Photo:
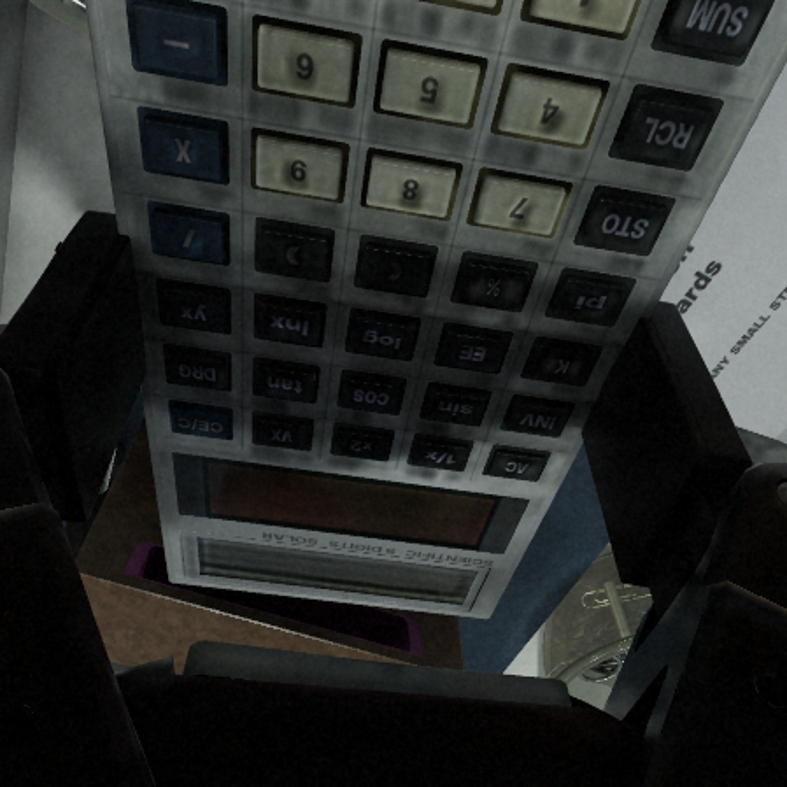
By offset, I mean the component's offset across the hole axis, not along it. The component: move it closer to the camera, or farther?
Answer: Farther
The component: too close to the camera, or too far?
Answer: Too close
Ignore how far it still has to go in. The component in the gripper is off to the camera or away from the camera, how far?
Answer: To the camera, 13.5 mm.
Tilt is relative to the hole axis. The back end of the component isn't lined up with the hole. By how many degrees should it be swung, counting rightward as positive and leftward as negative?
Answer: +10°
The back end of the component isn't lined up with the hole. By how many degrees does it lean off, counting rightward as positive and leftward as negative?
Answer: -10°
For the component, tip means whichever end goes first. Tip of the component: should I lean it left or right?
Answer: Left.
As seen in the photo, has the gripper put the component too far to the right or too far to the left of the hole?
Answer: It has put it too far to the right.
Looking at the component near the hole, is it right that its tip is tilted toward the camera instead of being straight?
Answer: No
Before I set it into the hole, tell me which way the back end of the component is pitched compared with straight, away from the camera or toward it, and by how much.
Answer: Toward the camera by 17°
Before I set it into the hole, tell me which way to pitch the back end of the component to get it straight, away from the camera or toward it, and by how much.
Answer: Away from the camera by 17°
